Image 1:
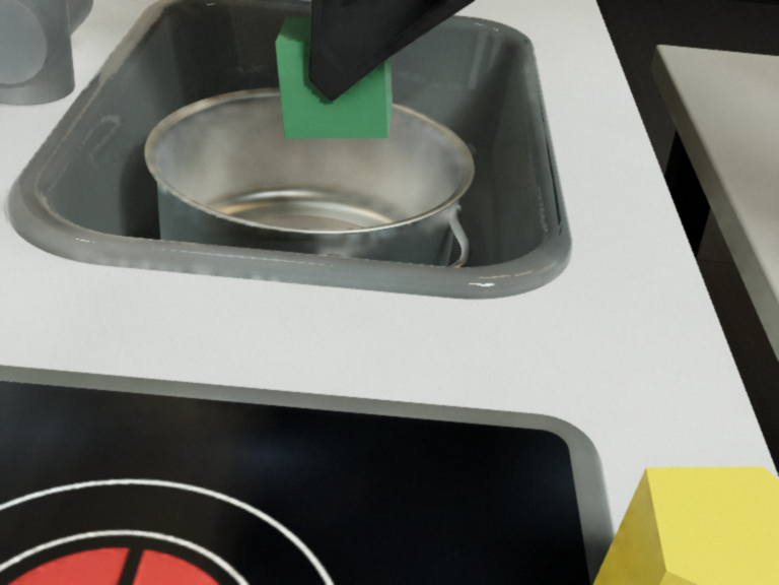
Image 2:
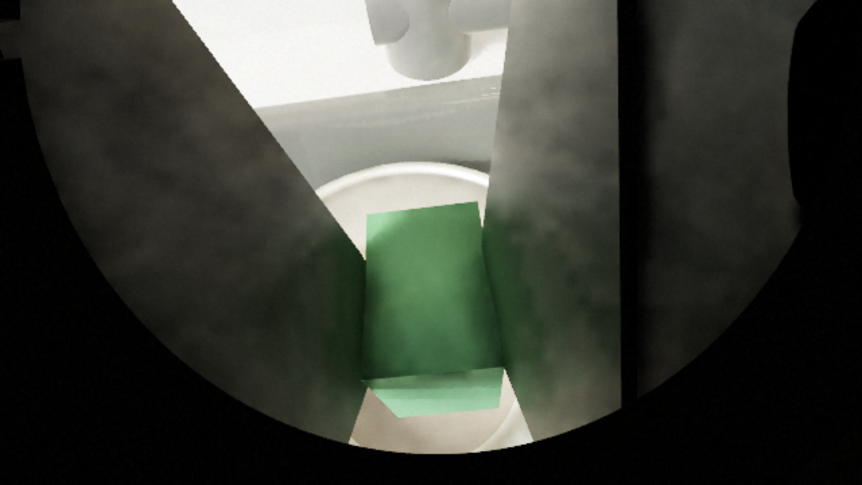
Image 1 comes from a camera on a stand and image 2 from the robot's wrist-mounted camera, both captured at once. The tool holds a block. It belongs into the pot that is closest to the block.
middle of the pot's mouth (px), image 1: (312, 150)
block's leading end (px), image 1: (339, 123)
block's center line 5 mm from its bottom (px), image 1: (339, 111)
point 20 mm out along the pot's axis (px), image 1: (314, 100)
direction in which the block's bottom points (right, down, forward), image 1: [0.04, 0.83, 0.55]
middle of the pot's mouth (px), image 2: (404, 320)
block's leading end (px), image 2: (442, 341)
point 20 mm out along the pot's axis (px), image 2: (393, 300)
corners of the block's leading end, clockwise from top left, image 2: (395, 285), (479, 276), (498, 408), (397, 417)
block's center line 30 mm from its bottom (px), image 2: (430, 294)
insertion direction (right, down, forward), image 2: [0.08, 0.44, 0.89]
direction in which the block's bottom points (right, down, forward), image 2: [0.11, 0.54, 0.83]
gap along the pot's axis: 6.8 mm
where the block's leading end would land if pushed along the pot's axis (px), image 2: (443, 346)
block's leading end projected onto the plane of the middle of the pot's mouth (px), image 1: (338, 140)

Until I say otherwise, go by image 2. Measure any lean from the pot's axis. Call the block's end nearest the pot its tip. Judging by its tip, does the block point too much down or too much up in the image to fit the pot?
down

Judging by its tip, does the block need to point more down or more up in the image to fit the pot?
up

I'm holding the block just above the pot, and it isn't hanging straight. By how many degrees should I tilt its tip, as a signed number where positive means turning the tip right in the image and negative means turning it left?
-2°

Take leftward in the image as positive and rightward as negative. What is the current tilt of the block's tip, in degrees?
-2°

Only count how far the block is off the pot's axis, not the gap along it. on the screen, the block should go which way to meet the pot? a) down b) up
b

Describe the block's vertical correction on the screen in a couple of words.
Move it up

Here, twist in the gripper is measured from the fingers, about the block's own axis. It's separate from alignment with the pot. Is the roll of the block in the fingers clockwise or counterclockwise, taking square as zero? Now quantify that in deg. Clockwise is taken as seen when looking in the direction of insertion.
clockwise, 1°

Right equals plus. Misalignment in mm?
12.0 mm

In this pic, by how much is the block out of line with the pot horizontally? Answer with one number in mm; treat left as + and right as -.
-12.0 mm

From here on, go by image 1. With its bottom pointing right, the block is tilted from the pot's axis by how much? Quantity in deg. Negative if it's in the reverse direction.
7

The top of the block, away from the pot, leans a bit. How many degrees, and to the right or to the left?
7° to the left

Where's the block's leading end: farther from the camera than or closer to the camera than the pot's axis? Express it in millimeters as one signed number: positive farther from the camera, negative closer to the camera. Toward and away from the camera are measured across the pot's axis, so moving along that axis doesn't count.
10.5
